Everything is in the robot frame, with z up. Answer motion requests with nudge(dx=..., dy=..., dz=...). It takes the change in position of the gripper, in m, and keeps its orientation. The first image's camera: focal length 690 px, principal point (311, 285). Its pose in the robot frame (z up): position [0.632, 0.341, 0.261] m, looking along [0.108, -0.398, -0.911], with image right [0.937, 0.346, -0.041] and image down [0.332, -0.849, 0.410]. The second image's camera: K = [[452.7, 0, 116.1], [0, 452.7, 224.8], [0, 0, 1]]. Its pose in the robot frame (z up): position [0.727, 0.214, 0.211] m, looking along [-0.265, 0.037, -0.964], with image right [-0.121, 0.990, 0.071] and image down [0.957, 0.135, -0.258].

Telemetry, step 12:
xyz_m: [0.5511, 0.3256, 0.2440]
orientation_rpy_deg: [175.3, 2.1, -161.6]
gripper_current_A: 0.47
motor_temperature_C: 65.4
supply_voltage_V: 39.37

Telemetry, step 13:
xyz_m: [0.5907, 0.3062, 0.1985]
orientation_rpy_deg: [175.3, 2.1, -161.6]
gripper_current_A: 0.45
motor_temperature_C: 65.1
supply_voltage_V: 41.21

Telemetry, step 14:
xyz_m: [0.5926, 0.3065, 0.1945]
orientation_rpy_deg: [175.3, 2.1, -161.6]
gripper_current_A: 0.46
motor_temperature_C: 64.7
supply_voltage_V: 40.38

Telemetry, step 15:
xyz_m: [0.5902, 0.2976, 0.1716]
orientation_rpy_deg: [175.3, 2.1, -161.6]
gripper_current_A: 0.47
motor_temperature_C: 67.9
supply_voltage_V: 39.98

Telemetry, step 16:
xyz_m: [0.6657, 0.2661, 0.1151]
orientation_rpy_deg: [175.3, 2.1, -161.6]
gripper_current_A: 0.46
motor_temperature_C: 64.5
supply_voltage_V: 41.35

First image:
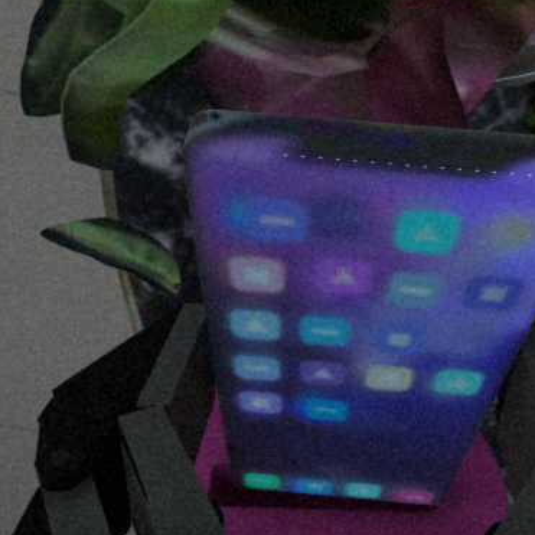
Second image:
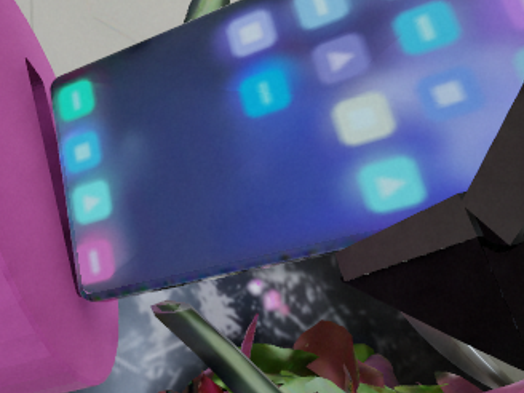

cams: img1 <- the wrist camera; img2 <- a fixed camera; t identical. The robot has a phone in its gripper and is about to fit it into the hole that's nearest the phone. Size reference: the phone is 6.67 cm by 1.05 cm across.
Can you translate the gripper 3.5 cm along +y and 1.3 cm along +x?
nudge(dx=0.0130, dy=0.0350, dz=0.0000)

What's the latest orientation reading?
[175.3, 2.1, -161.6]
